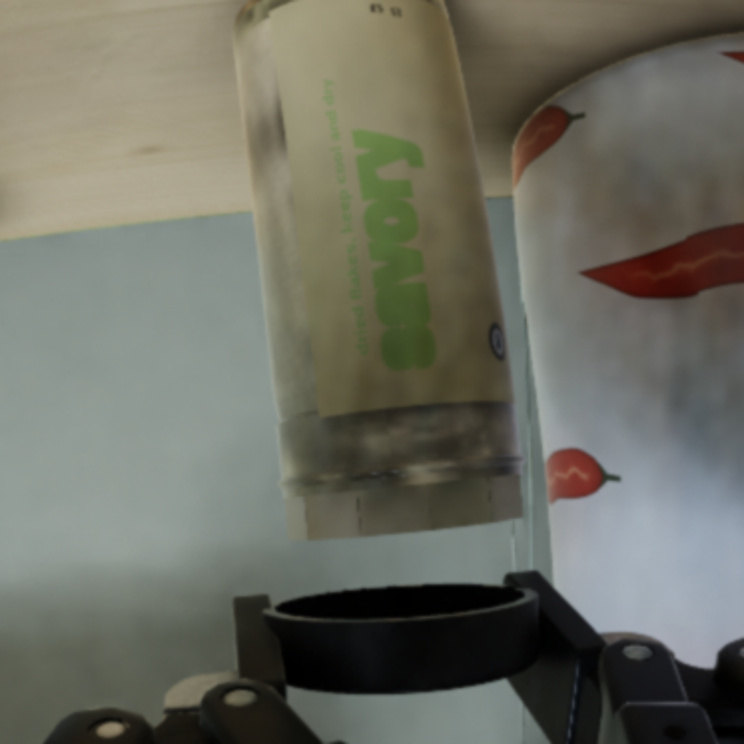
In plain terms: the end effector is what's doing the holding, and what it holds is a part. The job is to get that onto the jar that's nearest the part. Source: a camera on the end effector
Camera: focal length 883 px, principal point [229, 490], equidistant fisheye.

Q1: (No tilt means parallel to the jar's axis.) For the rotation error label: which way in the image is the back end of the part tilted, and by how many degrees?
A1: Left, 2°
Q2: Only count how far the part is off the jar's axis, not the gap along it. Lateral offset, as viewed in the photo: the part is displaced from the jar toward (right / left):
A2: Left
